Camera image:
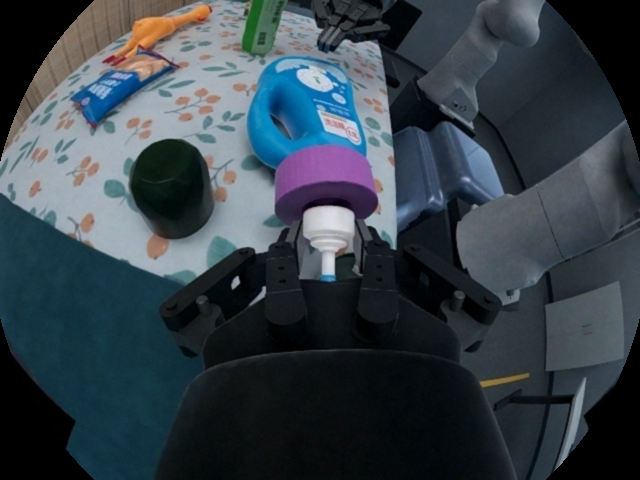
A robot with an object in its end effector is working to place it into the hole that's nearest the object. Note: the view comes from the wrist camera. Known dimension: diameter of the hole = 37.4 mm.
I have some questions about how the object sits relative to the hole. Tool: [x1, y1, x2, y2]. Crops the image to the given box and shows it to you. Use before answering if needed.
[260, 180, 400, 320]
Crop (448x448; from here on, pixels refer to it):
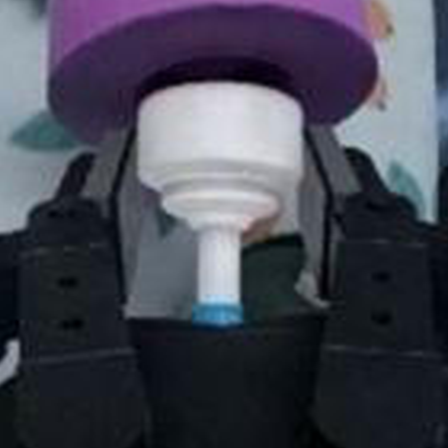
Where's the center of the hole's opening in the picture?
(214, 99)
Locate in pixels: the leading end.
(220, 111)
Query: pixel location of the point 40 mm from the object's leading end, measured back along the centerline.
(218, 297)
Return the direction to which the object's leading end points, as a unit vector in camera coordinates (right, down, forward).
[0.02, -0.97, 0.23]
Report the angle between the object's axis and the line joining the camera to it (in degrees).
70°
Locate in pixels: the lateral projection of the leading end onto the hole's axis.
(216, 116)
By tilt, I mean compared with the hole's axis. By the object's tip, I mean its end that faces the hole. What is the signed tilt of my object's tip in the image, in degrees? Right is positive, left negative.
6°
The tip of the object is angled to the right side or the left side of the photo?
It is angled to the right side.
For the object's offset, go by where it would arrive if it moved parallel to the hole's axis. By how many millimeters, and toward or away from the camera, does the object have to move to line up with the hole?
2.4 mm away from the camera.
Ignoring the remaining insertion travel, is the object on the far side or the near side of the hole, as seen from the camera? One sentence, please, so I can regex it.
It is on the near side.
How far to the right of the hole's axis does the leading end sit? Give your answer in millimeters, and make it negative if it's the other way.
1.0
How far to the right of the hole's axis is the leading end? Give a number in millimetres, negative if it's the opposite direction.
1.0
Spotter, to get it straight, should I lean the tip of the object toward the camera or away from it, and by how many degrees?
Away from the camera, 6°
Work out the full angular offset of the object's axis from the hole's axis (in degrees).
9°
